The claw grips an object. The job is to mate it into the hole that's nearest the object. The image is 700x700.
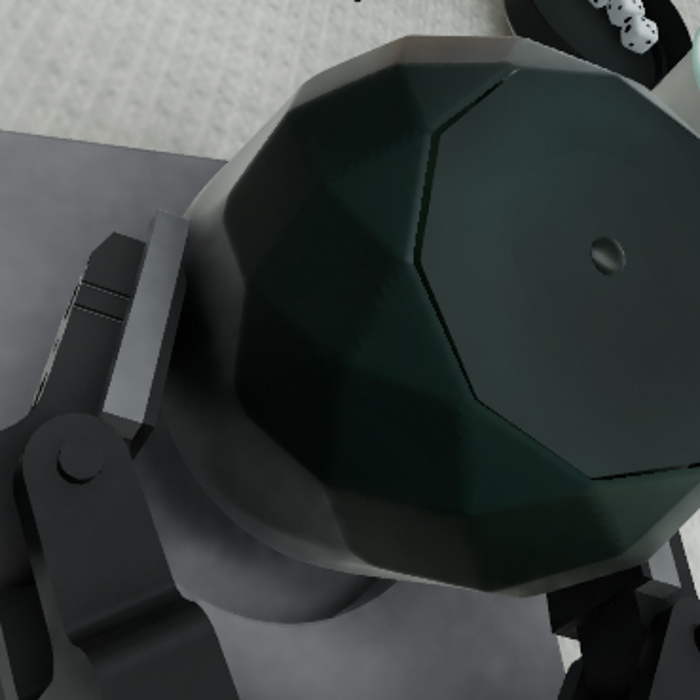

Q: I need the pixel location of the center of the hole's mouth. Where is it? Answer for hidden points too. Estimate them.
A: [286, 401]
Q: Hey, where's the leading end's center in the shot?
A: [365, 329]
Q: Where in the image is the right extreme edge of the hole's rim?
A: [454, 427]
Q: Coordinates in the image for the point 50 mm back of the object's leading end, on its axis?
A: [522, 280]
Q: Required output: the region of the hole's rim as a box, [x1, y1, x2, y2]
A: [91, 231, 452, 623]
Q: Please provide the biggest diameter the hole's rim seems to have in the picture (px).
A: 401 px
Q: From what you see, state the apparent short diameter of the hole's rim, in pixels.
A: 353 px
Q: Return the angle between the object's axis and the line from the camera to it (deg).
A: 24°
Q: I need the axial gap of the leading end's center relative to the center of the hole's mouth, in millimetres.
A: 32 mm
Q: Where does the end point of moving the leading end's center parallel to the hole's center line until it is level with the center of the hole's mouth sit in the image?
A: [298, 389]
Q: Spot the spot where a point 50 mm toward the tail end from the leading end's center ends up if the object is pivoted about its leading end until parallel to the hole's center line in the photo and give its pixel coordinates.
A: [525, 185]
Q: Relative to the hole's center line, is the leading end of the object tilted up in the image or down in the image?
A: up
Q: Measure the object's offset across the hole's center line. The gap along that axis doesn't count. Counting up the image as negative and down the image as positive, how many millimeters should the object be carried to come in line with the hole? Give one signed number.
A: +3 mm
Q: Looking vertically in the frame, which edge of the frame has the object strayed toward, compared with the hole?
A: The top edge
